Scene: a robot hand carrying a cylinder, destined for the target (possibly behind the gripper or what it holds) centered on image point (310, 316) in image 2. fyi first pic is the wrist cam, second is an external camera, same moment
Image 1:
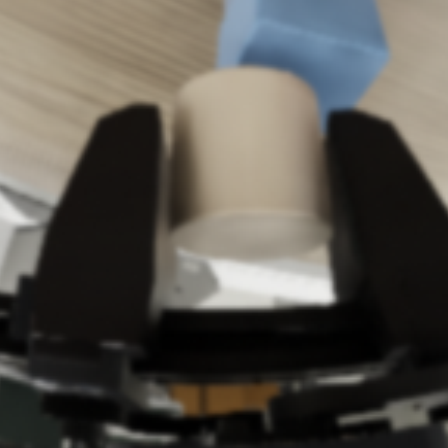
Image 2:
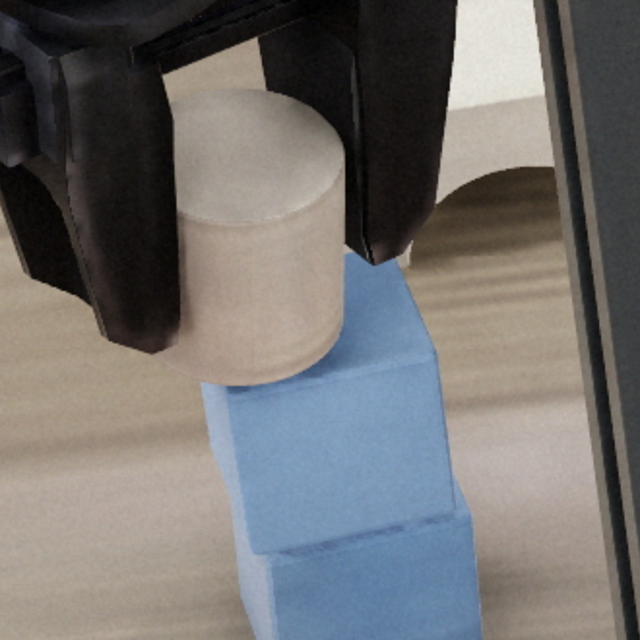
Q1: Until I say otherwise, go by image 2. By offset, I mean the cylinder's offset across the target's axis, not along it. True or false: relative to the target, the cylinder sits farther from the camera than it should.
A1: False
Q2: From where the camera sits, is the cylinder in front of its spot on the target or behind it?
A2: in front
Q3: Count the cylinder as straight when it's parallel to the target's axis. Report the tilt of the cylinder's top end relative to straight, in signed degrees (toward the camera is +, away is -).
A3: +6°
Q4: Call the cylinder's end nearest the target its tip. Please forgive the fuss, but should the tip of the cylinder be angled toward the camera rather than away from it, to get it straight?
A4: Yes
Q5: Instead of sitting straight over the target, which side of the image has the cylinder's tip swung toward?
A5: Left
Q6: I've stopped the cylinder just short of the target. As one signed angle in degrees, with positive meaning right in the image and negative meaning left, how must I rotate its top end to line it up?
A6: -5°
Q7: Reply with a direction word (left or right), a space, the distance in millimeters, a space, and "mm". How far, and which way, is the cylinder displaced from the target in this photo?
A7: left 9.8 mm
